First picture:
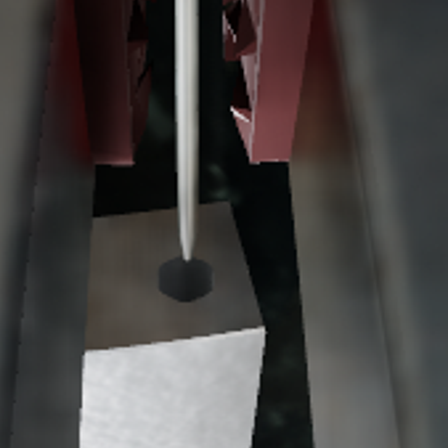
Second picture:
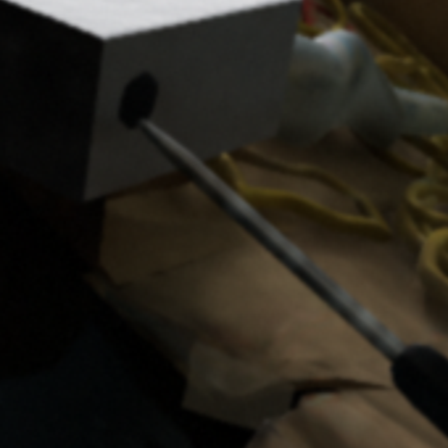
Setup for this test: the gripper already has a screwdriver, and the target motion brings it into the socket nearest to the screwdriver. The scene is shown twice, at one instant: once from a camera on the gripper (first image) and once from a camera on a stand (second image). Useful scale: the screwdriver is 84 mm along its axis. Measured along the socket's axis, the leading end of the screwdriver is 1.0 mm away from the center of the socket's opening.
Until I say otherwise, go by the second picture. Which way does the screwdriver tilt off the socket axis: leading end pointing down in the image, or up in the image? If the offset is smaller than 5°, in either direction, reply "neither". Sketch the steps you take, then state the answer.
Leading end at (140, 122)
30 mm back along its center line: (385, 341)
If it were straight, that would be at (430, 247)
The difference has a component of 105.7 px down in the image
At about 12.65 px/mm, that's 105.7 / 12.65 = 8.4 mm
Its rear end leans asin(8.4 / 30) = 16° that way, so its leading end points up in the image
=> up
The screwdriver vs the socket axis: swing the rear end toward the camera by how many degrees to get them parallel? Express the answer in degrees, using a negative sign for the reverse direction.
5
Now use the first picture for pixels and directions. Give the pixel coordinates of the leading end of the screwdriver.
(188, 258)
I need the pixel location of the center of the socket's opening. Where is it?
(185, 278)
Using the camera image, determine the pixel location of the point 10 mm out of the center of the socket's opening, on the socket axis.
(185, 214)
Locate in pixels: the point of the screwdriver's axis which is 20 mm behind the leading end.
(186, 72)
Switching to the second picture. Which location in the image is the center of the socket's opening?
(138, 100)
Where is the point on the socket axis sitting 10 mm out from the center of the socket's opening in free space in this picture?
(225, 137)
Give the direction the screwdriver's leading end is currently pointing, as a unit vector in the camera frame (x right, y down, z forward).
[-0.66, -0.61, 0.43]
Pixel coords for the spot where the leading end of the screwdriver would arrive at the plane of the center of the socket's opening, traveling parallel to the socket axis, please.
(132, 118)
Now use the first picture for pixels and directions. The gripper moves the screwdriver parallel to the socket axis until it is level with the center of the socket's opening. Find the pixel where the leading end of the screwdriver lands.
(188, 263)
